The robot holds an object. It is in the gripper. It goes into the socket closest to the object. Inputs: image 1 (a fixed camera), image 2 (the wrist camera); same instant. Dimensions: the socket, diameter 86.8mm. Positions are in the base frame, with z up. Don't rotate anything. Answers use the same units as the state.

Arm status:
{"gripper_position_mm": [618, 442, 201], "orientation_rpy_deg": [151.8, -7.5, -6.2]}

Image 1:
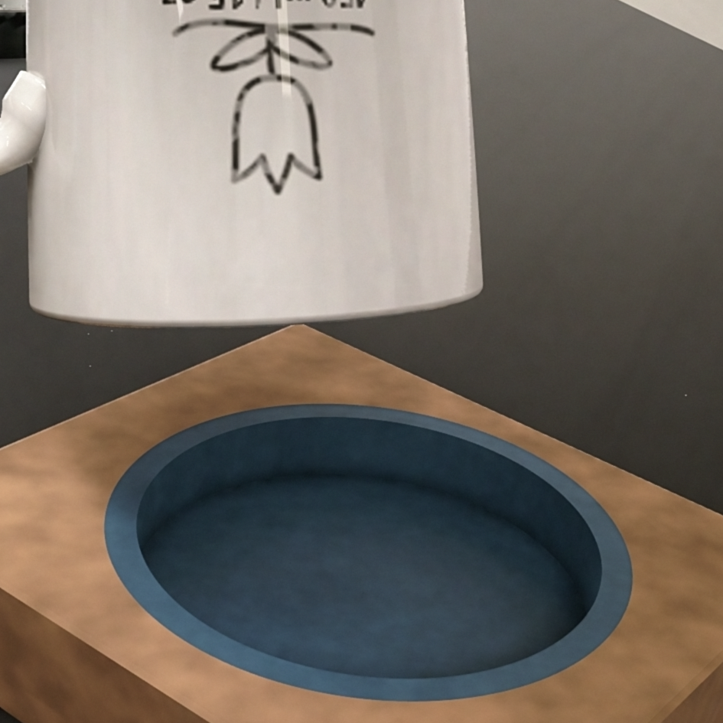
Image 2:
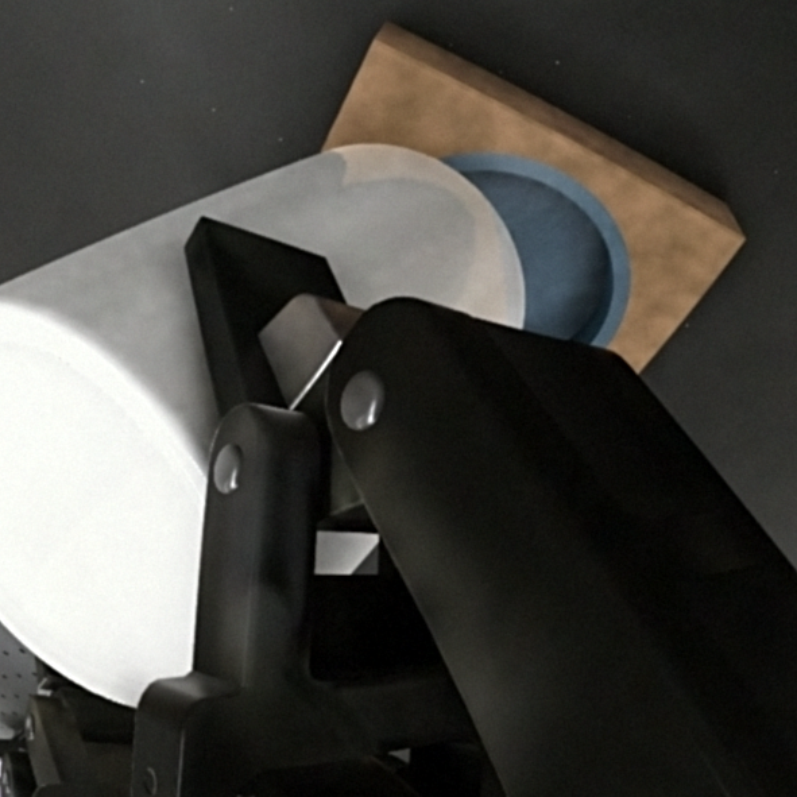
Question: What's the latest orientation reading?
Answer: [151.8, -7.5, -6.2]

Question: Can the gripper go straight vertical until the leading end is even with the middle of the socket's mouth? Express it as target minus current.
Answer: [0, 0, -34]

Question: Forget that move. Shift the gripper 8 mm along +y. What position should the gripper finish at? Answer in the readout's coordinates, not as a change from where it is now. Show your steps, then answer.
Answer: Now at [618, 442, 201]
Move by [0, 8, 0]
x: 618 + 0 = 618
y: 442 + 8 = 450
z: 201 + 0 = 201
So: [618, 450, 201]
